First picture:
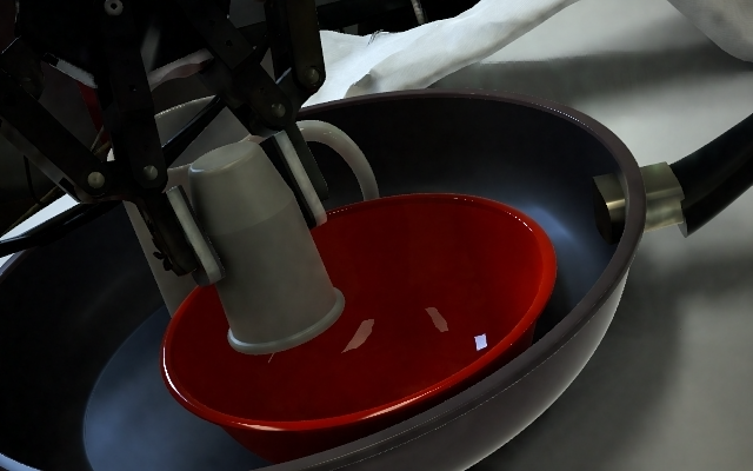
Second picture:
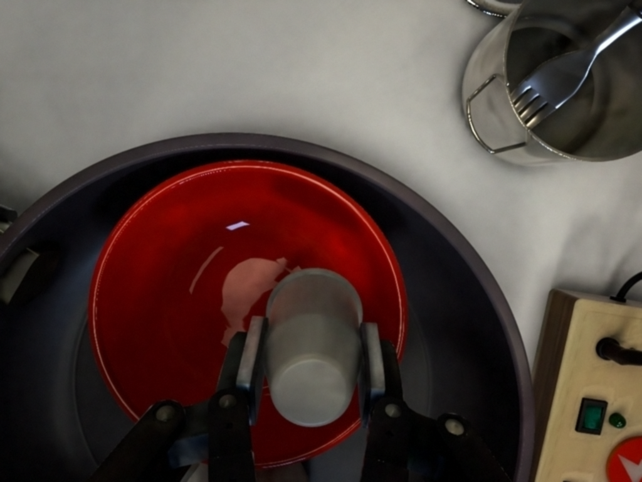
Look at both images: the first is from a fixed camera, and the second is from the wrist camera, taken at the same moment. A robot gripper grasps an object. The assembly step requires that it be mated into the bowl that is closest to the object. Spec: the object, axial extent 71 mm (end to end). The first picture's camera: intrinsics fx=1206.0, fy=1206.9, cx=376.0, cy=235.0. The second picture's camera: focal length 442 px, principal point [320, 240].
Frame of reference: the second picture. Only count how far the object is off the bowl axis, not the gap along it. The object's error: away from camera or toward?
Toward the camera.

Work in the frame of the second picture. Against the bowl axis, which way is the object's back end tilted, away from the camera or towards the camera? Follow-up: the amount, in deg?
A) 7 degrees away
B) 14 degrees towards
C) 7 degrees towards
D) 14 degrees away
A

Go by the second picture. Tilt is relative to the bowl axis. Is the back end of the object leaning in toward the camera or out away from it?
away

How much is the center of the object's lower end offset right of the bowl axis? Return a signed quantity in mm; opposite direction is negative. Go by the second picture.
30.6

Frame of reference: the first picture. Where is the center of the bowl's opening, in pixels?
[353, 295]

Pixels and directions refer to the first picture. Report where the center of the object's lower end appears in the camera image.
[288, 323]

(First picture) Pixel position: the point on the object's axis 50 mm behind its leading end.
[242, 206]

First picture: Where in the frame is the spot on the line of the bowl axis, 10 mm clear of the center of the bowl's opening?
[346, 274]

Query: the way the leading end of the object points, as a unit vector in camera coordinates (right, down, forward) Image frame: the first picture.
[0.31, 0.88, 0.37]

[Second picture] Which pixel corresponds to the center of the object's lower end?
[314, 312]

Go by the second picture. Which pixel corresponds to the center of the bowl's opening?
[248, 321]

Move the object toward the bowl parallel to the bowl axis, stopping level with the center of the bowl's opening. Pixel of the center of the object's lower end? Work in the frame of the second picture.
[314, 307]

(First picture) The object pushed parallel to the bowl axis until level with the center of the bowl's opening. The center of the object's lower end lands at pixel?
[295, 343]
